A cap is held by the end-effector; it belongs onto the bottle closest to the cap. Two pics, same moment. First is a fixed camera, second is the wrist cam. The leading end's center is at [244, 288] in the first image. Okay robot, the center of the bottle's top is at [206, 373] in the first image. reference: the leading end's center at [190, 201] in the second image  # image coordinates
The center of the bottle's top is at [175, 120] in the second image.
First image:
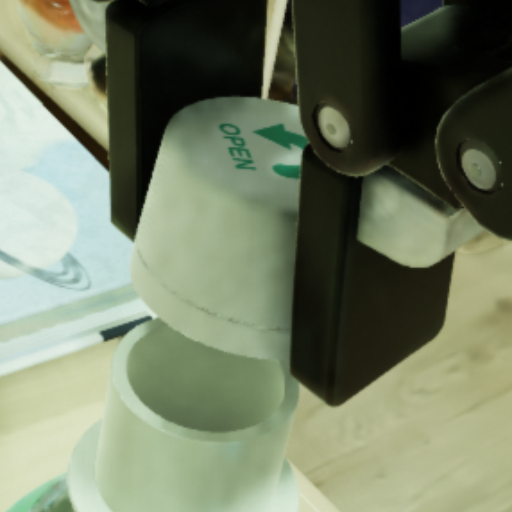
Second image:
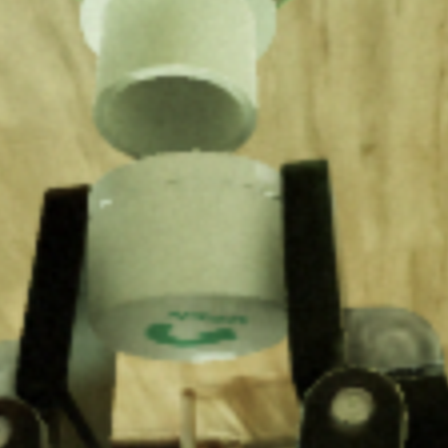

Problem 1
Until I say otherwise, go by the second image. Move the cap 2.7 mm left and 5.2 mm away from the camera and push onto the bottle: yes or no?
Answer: No. That move goes the wrong way. Tilt the cap's tail end 3 degrees left and 6 degrees toward the camera, pivoting on its leading end. Move the cap 2.7 mm left and 5.2 mm toward the camera. Then guide it straight on.
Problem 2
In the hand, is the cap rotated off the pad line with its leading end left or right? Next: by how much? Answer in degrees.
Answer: 0 degrees
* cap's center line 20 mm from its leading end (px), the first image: [281, 156]
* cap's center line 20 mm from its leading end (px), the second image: [194, 327]
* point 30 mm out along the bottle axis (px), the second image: [168, 296]
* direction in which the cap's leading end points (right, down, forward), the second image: [-0.02, -0.80, 0.60]
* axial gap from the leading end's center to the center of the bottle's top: 11.2 mm
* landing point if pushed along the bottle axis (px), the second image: [191, 141]
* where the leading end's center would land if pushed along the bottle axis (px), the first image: [230, 352]
